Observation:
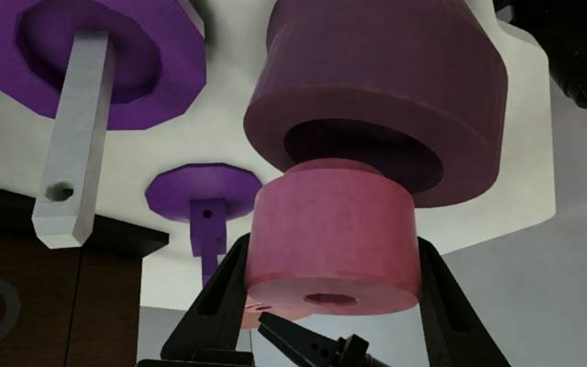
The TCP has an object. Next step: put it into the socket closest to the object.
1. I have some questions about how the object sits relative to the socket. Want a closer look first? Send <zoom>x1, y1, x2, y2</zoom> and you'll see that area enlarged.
<zoom>190, 7, 550, 367</zoom>
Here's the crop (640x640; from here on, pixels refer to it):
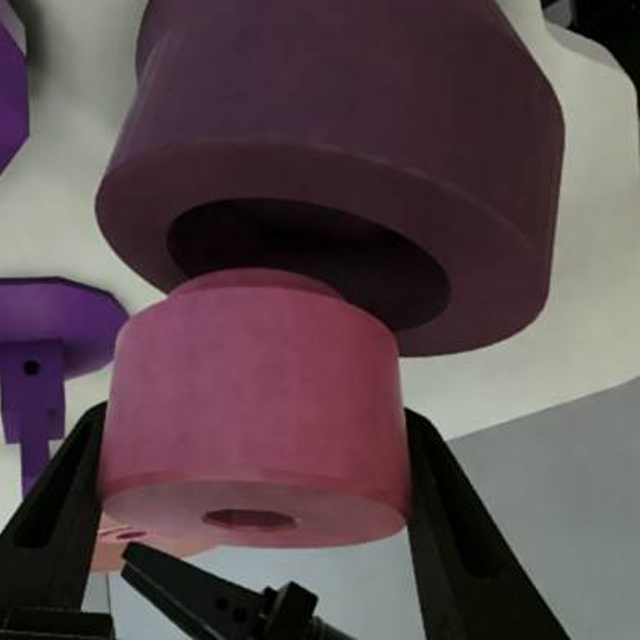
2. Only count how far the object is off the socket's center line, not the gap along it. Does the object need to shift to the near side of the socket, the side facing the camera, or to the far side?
near
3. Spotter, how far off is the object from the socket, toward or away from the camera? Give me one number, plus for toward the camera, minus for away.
-10.9 mm
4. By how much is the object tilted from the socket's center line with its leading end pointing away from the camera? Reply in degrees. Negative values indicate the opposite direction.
10
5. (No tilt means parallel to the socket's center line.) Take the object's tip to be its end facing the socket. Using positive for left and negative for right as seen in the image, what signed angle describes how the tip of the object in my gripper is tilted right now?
12°
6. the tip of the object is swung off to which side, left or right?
left
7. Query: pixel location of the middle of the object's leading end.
(254, 319)
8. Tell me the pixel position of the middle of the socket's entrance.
(300, 276)
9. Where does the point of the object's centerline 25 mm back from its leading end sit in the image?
(252, 401)
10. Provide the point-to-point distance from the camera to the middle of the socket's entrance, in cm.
17.8 cm
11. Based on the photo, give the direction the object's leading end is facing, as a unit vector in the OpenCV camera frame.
[0.07, -0.87, 0.49]
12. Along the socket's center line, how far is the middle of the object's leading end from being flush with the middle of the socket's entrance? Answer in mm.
11.3 mm
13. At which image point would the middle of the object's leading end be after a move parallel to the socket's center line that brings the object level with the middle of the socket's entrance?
(263, 284)
